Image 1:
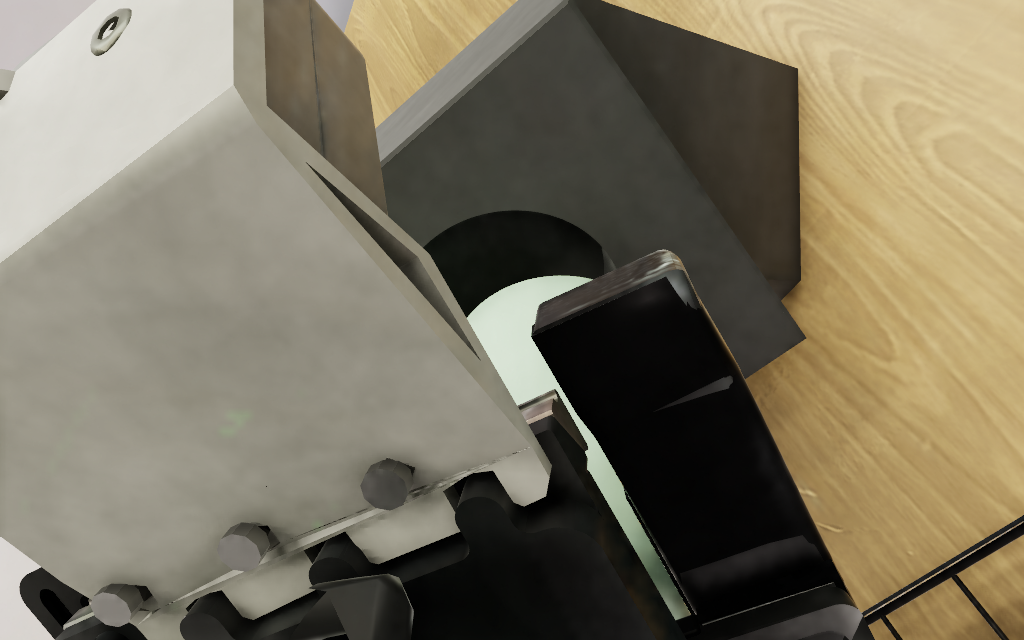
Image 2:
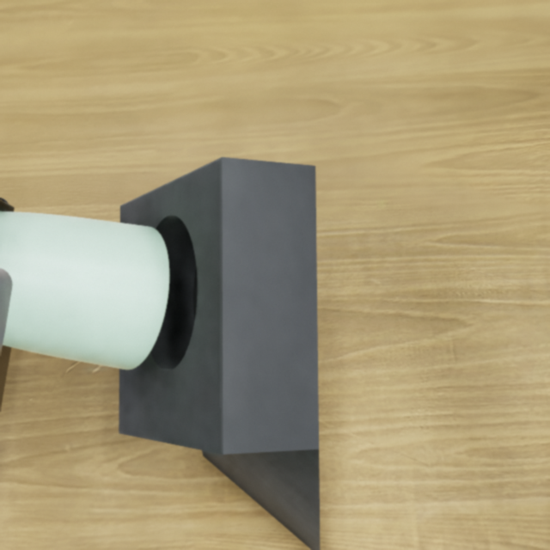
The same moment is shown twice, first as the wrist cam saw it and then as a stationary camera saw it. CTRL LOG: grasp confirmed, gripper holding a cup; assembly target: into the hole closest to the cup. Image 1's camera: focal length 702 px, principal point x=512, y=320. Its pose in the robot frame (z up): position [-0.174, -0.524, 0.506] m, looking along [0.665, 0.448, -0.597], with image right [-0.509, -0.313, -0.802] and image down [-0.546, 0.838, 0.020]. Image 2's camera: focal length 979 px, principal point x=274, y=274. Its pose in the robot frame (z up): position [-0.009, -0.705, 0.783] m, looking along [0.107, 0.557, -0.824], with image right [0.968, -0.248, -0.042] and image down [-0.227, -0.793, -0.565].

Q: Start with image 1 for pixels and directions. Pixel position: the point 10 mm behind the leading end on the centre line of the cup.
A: x=560, y=389
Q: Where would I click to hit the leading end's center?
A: x=559, y=373
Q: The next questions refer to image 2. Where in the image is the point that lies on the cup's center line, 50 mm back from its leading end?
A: x=48, y=283
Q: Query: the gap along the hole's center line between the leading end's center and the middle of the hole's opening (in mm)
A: 8.2 mm
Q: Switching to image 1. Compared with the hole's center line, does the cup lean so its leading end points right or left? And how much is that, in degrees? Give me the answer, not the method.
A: right, 8 degrees
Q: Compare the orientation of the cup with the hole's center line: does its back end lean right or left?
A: left
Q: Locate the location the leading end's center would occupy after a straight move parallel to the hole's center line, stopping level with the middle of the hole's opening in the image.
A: x=555, y=360
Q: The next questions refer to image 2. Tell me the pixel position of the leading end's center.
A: x=137, y=297
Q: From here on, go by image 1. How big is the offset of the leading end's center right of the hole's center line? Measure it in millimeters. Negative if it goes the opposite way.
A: 11.5
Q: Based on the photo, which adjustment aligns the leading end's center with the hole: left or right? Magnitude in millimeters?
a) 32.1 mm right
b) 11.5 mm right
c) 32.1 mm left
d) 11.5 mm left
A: d
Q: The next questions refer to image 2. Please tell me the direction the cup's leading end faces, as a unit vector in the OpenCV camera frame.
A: [0.85, 0.16, 0.51]
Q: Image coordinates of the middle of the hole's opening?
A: x=167, y=292
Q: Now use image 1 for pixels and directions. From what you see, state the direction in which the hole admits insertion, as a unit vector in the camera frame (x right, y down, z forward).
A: [-0.12, -0.50, 0.86]
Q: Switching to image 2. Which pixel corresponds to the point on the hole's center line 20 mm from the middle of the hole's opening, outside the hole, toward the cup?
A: x=130, y=291
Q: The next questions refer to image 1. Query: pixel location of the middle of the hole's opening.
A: x=510, y=320
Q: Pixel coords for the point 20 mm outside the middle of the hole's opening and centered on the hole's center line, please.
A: x=518, y=350
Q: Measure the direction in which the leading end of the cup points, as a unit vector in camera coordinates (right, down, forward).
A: [0.02, -0.51, 0.86]
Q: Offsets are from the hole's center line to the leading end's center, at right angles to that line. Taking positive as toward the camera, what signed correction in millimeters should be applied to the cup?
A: +21.9 mm
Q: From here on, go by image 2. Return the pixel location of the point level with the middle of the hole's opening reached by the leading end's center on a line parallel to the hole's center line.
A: x=151, y=297
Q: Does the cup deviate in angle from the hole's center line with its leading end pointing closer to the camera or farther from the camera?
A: farther
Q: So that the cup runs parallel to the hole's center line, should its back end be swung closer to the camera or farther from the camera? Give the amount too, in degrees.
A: farther, 5 degrees
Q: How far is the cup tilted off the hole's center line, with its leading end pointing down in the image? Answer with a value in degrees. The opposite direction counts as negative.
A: 7
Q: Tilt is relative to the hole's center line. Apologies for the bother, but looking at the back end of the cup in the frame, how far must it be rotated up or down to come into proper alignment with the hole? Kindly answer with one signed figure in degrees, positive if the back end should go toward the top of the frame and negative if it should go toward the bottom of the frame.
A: -7°
